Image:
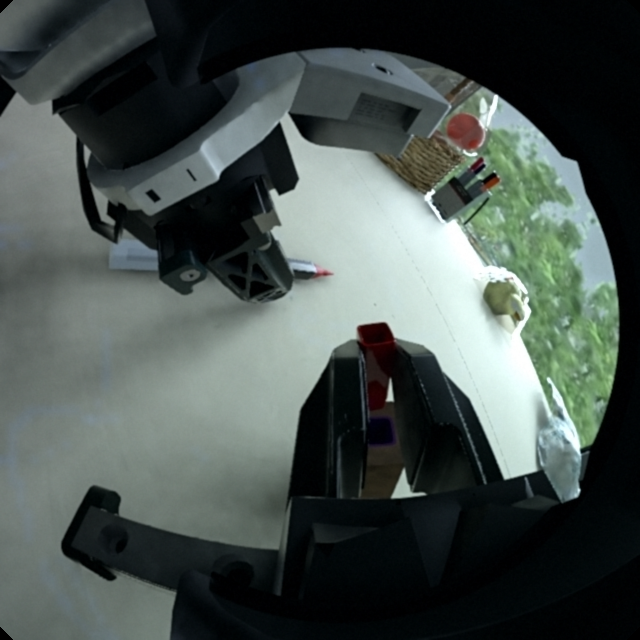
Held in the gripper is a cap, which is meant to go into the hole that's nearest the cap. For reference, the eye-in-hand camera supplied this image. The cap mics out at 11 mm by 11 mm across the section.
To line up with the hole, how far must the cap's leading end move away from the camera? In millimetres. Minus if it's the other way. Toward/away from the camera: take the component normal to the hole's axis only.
-9.0

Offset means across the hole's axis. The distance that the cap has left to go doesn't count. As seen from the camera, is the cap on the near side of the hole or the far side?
far
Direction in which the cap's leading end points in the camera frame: [0.06, 0.80, 0.60]
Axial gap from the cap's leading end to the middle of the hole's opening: 6.7 mm
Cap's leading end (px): [370, 401]
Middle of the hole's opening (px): [376, 431]
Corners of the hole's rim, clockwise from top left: [359, 419], [389, 417], [394, 443], [361, 444]

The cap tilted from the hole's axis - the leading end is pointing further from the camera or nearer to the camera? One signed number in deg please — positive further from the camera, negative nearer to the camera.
+4

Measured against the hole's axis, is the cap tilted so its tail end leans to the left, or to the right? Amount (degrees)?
2 deg left

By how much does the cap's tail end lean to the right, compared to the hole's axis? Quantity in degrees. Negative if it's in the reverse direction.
-2
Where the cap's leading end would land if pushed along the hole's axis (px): [368, 412]
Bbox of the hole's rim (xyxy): [359, 417, 394, 444]

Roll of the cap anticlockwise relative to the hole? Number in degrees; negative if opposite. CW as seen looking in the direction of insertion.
+7

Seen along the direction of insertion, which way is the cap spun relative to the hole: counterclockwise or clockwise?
It's spun counterclockwise.
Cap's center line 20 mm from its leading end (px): [373, 366]

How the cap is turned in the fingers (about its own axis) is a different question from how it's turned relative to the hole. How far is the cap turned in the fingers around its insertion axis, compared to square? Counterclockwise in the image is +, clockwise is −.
9°

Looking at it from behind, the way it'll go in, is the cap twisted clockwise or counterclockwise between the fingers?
counterclockwise
